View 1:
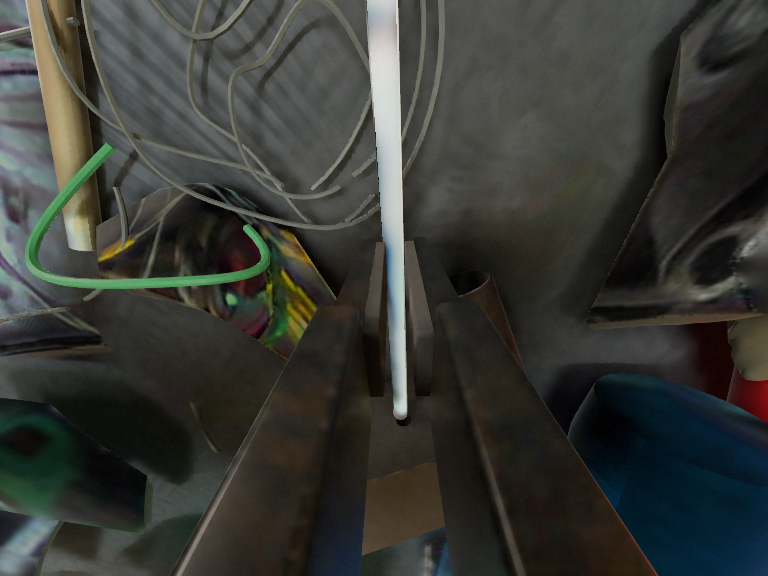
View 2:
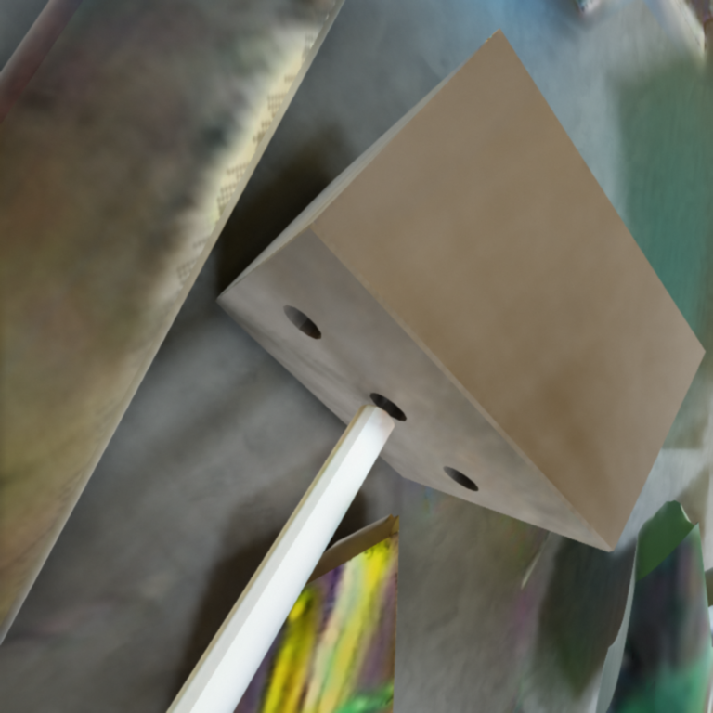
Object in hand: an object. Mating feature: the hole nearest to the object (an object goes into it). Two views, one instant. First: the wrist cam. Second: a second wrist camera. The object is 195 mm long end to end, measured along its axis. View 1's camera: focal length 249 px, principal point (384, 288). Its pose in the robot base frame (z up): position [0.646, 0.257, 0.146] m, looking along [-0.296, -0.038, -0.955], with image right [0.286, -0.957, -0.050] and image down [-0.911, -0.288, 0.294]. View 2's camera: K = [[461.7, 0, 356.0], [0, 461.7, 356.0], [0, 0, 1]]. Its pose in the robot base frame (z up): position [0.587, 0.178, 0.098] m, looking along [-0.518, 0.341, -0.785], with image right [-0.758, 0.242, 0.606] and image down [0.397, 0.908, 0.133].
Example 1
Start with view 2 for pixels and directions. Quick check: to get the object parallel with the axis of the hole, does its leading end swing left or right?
Right
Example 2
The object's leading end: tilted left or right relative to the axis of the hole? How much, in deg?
Left, 5°
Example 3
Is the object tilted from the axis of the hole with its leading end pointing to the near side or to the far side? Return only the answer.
Far side
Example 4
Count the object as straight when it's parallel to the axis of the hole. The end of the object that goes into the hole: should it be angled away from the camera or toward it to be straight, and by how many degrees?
Toward the camera, 13°
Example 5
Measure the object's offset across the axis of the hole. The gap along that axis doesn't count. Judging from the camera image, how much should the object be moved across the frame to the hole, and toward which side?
0.6 mm toward the right
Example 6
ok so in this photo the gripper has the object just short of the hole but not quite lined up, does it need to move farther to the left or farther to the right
farther to the right
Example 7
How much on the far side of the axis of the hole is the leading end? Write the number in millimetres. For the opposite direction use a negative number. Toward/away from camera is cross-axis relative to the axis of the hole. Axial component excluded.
3.2
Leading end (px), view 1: (400, 414)
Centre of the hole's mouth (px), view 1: (403, 420)
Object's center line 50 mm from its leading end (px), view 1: (397, 349)
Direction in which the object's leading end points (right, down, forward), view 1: [0.06, 0.86, 0.50]
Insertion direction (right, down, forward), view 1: [0.14, 0.95, 0.28]
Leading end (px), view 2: (378, 415)
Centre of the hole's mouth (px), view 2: (387, 407)
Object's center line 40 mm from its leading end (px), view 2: (259, 613)
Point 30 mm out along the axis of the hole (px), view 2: (289, 541)
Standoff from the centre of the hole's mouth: 1.7 mm
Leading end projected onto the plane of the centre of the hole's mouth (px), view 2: (382, 408)
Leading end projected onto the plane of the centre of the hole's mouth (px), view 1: (400, 416)
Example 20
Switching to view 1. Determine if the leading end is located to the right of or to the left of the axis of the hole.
Left
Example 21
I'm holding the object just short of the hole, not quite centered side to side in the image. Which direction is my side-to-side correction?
Rightward.
